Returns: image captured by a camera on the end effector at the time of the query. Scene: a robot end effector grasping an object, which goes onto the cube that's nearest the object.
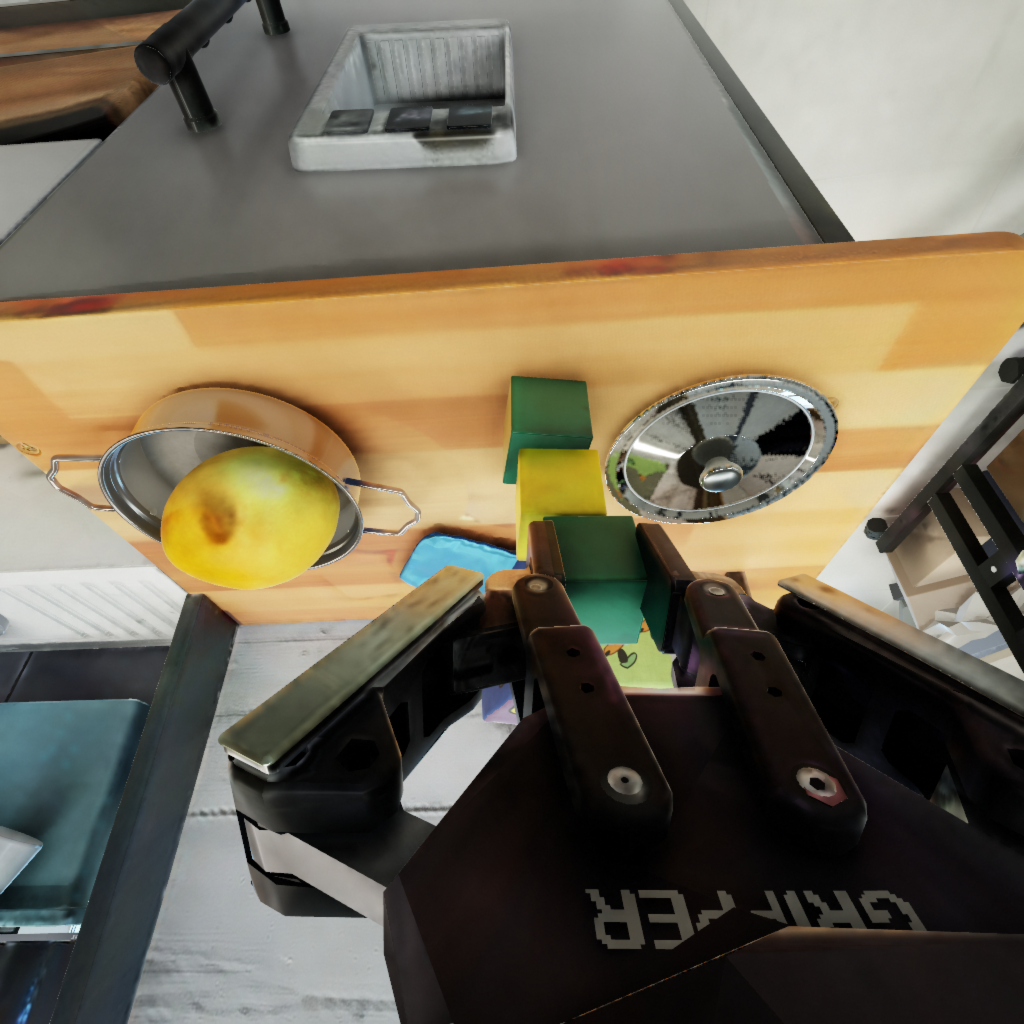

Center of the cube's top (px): (559, 539)
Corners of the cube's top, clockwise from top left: (521, 512), (608, 514), (592, 562), (515, 561)
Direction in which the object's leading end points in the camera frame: [-0.03, -0.62, 0.78]
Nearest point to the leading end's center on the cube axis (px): (560, 555)
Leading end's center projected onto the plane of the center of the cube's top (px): (582, 532)
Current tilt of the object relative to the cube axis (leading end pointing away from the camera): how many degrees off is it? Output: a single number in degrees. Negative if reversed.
+15.9
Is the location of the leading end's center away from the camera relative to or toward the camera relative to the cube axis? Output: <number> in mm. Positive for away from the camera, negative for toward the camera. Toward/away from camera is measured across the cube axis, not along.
-3.1
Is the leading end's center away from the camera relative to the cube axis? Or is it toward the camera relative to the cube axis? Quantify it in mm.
Toward, 3.1 mm
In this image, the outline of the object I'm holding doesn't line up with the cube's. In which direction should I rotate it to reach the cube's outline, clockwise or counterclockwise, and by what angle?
Clockwise, 2.2°.
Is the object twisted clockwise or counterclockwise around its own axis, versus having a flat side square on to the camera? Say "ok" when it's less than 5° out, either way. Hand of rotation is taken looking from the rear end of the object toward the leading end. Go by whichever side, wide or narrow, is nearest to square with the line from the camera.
Clockwise
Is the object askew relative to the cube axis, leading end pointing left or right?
Left
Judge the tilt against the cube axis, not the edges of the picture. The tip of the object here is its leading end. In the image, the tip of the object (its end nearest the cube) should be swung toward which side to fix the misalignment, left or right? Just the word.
right
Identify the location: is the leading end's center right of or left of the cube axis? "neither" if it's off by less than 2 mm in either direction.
Right
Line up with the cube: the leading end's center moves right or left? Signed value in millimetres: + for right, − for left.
-8.0
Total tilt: 16.1°
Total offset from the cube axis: 8.6 mm
